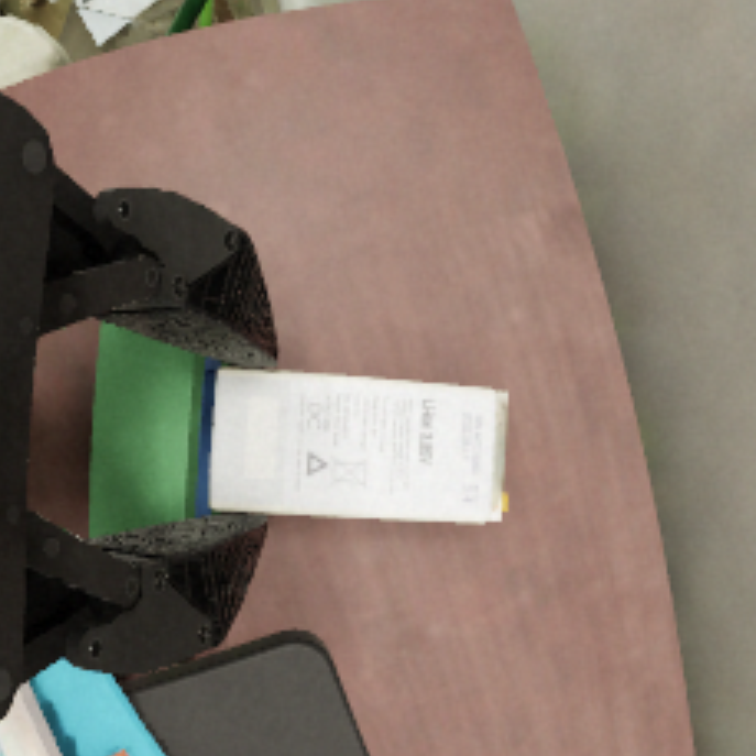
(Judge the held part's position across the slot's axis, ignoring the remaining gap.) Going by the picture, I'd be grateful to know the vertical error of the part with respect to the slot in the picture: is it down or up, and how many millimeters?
Up, 2.9 mm

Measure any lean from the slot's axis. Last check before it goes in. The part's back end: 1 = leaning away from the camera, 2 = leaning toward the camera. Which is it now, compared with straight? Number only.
1

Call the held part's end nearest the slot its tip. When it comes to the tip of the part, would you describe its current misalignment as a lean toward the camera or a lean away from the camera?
Toward
